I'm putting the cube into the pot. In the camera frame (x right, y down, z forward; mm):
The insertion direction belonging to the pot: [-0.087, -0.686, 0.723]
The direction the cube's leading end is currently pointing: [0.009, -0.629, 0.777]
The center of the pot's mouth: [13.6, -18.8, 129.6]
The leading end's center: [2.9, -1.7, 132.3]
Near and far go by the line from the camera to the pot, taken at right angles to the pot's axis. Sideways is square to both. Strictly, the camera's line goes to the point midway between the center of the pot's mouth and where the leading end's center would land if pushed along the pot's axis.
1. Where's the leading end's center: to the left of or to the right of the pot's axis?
left
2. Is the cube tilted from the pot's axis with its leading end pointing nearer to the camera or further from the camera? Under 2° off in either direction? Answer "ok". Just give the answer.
further
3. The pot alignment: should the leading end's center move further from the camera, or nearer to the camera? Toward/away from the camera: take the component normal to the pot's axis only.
nearer
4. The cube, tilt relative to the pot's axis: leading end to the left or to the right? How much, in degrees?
right, 4°
